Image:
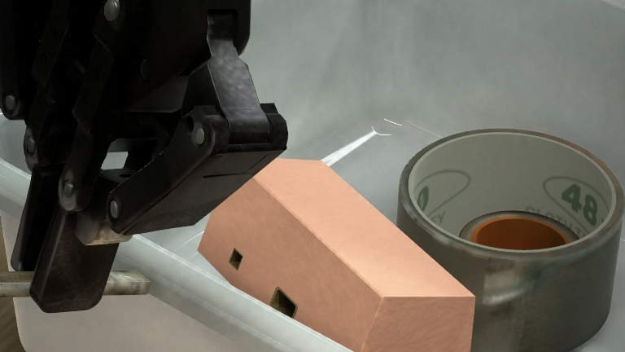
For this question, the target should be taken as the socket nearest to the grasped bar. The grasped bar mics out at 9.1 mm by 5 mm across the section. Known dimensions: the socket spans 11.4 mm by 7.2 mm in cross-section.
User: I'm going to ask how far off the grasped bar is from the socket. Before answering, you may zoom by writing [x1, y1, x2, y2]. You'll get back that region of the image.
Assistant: [60, 72, 340, 352]
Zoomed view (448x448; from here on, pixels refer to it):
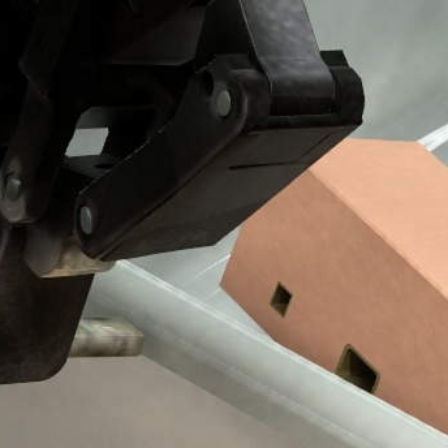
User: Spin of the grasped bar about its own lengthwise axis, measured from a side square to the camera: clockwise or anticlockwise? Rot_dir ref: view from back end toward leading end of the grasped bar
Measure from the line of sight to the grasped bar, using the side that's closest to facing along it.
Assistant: clockwise
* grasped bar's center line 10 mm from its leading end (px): x=89, y=337
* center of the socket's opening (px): x=357, y=375
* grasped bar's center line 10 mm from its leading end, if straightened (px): x=89, y=336
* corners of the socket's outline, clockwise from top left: x=348, y=346, x=377, y=375, x=366, y=404, x=337, y=375
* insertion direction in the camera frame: [0.76, 0.04, 0.64]
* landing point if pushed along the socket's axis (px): x=370, y=337
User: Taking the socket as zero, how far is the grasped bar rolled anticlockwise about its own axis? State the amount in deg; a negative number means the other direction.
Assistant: 6.7
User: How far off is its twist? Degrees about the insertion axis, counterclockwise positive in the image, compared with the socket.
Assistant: +6.7
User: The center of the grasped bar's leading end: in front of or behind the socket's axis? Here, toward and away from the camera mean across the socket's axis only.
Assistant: in front
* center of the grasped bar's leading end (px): x=131, y=336
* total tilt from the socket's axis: 1.0°
